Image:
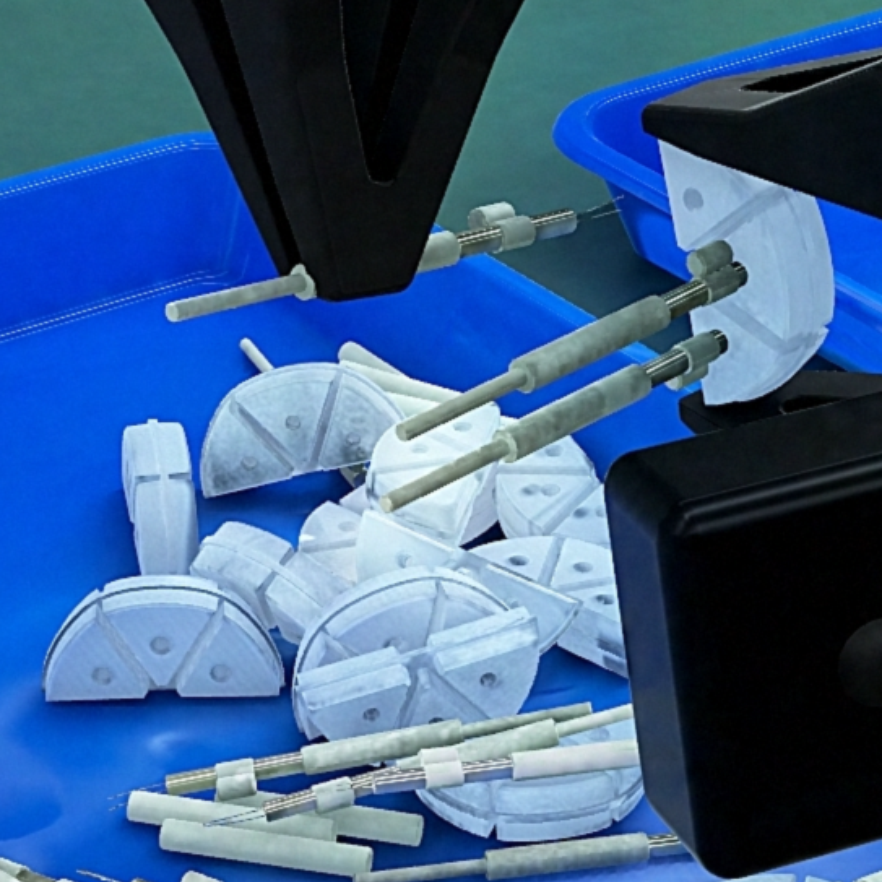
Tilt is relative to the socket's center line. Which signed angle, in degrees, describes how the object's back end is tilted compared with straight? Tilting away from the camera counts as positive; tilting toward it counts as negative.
-3°

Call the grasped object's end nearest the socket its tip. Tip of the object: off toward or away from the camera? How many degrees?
Away, 3°

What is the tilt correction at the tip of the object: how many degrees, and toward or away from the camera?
3° toward the camera

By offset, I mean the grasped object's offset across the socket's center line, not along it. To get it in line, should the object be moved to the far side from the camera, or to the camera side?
To the camera side, 13.3 mm.

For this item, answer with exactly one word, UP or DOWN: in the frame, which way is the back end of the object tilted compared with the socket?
UP

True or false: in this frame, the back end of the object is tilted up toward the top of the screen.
True

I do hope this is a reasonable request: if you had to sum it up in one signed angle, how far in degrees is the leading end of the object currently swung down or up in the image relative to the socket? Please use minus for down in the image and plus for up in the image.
-7°
